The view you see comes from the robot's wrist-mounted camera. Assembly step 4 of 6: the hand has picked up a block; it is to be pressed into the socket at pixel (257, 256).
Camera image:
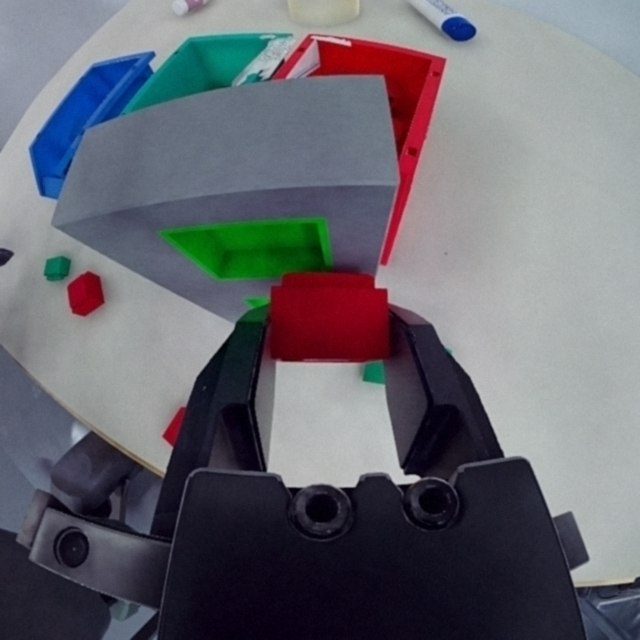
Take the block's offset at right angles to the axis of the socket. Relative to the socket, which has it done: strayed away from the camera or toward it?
away

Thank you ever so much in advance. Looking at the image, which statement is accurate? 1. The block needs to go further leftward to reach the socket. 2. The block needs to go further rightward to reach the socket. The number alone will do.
1

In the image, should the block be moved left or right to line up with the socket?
Left
